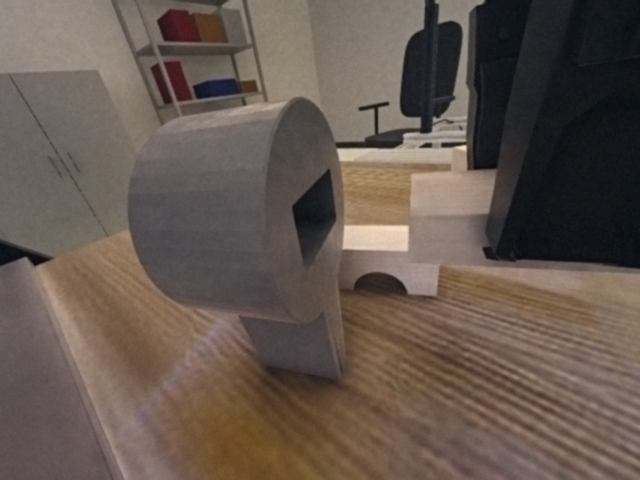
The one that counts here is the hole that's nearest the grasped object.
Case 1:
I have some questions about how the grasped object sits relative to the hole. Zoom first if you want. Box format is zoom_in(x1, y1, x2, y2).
zoom_in(230, 50, 550, 370)
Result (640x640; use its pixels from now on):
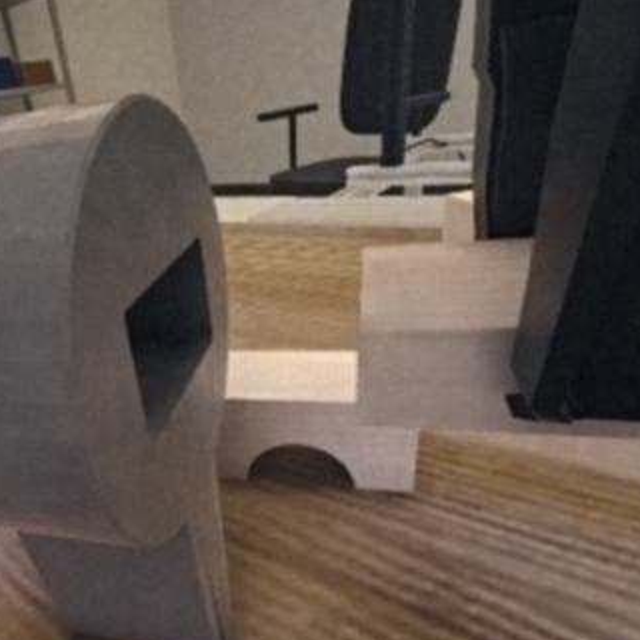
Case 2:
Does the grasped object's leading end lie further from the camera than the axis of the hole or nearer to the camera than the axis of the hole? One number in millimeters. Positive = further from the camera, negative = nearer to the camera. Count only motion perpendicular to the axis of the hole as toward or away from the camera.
5.0
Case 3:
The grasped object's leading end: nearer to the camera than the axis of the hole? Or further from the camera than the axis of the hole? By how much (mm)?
5.0 mm further
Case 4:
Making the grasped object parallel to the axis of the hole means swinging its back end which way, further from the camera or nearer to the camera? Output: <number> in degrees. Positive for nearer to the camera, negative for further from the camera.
-0.2
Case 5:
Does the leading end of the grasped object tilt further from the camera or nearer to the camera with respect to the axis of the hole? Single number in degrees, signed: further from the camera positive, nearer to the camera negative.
0.2
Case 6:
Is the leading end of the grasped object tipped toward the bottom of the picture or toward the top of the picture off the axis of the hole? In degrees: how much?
0.1° down
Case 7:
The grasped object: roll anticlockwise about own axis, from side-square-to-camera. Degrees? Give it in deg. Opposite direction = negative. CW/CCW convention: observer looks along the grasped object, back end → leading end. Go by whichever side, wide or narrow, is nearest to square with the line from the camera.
27.1
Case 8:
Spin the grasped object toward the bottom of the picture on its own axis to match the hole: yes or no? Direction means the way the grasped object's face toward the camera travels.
No
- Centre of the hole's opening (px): (178, 329)
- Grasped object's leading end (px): (359, 327)
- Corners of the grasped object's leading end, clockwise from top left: (361, 246), (360, 327), (356, 427), (357, 328)
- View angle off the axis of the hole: 70.5°
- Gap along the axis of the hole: 26.4 mm
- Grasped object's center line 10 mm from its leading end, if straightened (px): (434, 327)
